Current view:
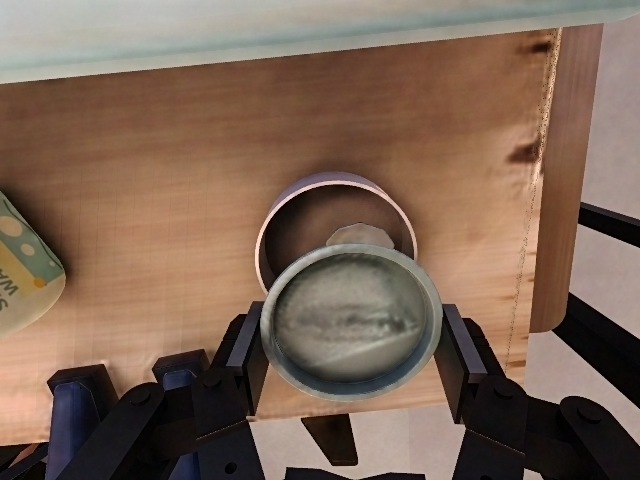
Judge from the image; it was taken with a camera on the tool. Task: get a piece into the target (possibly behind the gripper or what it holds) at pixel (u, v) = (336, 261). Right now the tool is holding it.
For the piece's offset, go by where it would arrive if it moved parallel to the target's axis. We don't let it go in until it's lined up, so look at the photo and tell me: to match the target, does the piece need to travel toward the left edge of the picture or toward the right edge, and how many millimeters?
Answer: Toward the left edge, 1.3 mm

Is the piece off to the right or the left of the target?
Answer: It's off to the right.

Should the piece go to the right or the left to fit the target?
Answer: It should go to the left.

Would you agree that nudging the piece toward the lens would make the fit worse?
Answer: No

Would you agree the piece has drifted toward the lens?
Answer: No
